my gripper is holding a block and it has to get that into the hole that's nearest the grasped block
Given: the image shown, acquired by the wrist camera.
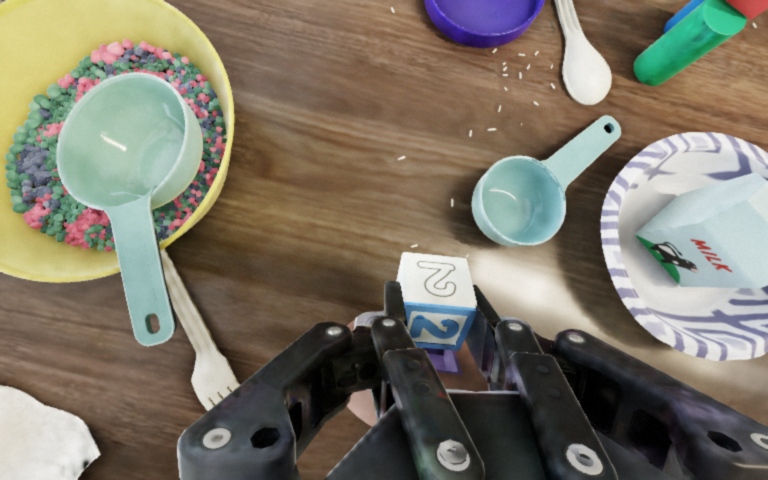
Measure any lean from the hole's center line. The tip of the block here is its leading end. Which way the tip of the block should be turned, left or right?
It should be turned to the right.

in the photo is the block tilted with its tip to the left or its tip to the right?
left

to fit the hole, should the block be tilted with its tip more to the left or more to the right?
right

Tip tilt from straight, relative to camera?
25° away from the camera.

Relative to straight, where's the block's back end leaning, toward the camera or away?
It's leaning toward the camera.

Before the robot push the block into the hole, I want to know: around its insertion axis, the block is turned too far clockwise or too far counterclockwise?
Too far counterclockwise

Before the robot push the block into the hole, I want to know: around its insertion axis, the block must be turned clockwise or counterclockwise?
Clockwise
